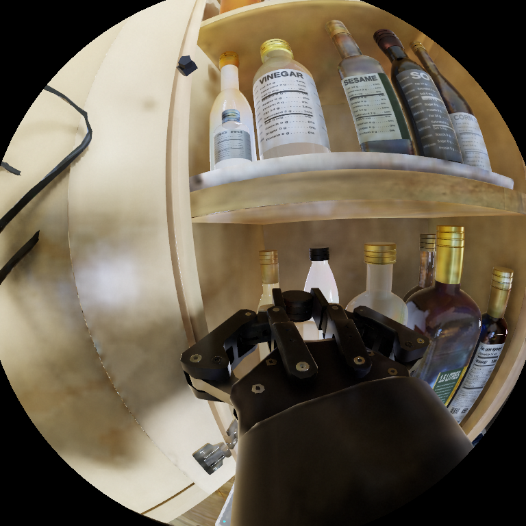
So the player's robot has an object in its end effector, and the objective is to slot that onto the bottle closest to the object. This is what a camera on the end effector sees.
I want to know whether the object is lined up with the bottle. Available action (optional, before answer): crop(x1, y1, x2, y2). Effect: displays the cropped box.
crop(250, 260, 350, 360)
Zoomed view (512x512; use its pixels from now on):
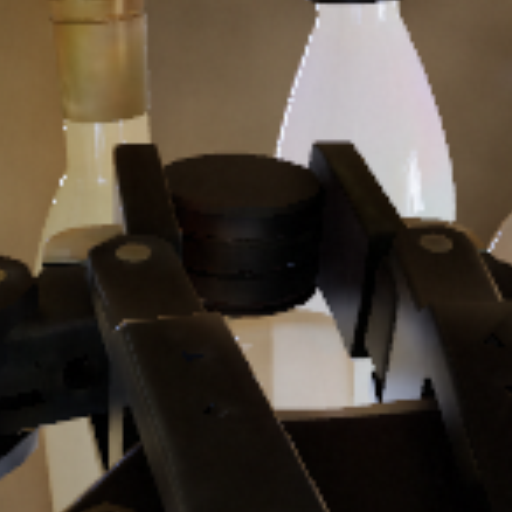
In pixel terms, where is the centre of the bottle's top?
(285, 340)
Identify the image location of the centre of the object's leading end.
(233, 279)
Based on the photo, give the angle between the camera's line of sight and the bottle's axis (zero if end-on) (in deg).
61
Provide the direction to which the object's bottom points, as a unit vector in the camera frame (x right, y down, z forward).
[0.00, 0.98, 0.18]
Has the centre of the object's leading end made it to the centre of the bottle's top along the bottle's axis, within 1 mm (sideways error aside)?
no
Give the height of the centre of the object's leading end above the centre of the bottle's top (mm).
12.3
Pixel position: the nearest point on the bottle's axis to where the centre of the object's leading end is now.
(284, 278)
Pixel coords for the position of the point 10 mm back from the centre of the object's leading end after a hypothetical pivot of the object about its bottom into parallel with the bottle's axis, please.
(231, 227)
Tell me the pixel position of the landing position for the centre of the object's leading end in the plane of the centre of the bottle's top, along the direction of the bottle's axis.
(235, 341)
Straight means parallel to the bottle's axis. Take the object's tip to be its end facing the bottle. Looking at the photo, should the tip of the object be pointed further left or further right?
It should be pointed further right.
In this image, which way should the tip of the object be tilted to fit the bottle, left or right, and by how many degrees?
Right, 5 degrees
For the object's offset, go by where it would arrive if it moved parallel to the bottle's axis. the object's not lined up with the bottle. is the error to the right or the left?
to the left
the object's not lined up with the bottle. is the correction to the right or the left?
to the right
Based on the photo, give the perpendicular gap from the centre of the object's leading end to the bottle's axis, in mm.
9.0
